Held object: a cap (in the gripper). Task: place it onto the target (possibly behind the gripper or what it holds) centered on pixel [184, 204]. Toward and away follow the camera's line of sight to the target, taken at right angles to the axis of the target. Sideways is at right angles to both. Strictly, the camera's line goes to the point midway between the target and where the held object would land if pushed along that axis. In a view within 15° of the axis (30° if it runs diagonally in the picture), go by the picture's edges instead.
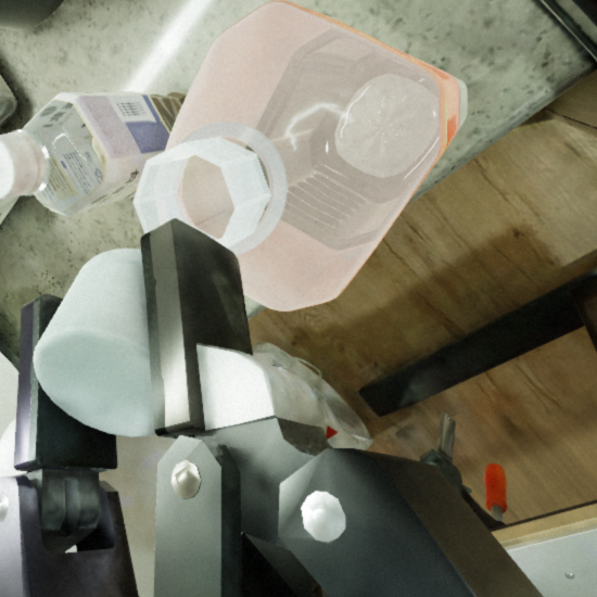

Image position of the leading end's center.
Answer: [142, 308]
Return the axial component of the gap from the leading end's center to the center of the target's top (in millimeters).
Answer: 14.7
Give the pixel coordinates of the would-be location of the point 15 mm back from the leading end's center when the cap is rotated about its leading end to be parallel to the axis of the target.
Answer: [103, 333]
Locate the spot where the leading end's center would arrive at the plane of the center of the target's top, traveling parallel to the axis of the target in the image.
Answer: [173, 288]
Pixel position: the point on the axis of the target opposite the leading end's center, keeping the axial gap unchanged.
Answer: [151, 217]
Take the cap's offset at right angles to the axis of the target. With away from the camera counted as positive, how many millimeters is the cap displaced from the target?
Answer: 12.5 mm
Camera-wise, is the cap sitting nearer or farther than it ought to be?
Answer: farther
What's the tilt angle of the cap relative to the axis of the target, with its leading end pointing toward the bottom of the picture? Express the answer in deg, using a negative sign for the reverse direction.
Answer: -23
